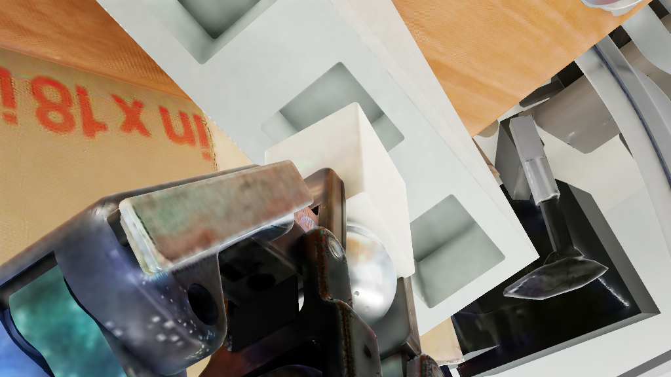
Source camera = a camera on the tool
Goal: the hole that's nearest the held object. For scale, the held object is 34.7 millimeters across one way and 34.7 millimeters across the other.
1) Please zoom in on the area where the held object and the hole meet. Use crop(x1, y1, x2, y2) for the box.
crop(190, 60, 430, 300)
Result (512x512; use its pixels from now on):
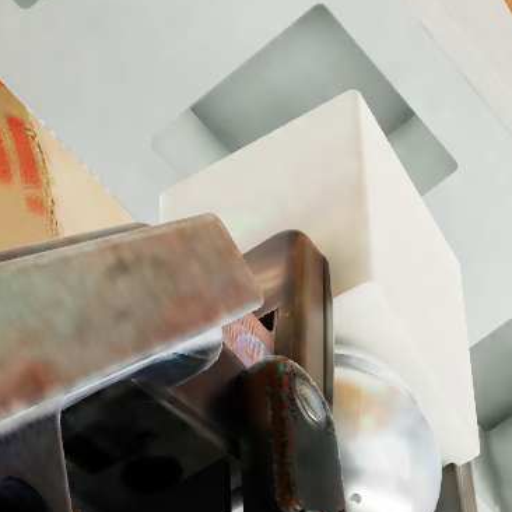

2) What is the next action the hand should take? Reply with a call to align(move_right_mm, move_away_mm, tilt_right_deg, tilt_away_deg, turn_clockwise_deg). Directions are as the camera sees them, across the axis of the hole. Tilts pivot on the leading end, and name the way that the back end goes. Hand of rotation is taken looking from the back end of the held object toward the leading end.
align(-0.1, 0.3, 0, -1, -10)
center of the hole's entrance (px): (304, 154)
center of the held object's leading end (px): (311, 229)
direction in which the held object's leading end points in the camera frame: [-0.03, -0.44, 0.90]
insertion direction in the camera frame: [-0.03, -0.43, 0.90]

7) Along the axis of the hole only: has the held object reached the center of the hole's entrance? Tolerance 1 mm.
no
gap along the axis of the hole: 33 mm
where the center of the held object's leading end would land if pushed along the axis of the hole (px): (304, 152)
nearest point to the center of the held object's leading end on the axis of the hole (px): (311, 231)
